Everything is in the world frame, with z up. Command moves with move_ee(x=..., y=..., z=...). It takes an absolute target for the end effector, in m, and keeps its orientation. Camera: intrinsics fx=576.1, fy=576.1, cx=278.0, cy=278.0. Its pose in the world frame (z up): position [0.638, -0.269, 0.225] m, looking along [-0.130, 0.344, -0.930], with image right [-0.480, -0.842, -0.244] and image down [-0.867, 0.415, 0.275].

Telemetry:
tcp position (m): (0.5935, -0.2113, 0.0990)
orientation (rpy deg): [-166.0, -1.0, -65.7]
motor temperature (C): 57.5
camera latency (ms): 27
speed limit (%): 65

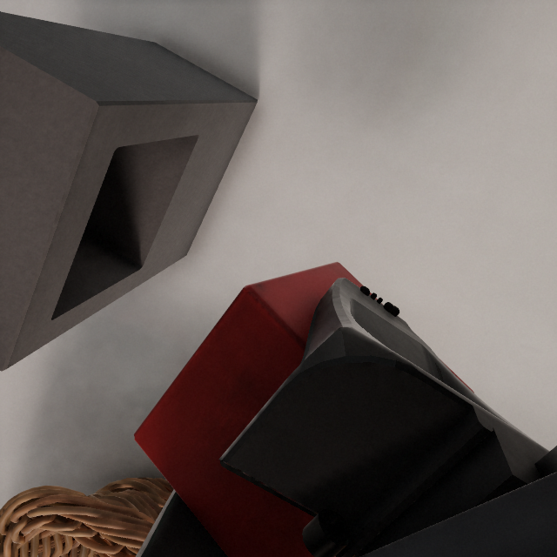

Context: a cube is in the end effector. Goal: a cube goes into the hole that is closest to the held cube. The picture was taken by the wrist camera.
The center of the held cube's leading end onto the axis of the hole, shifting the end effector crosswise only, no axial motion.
move_ee(x=0.5958, y=-0.2148, z=0.0783)
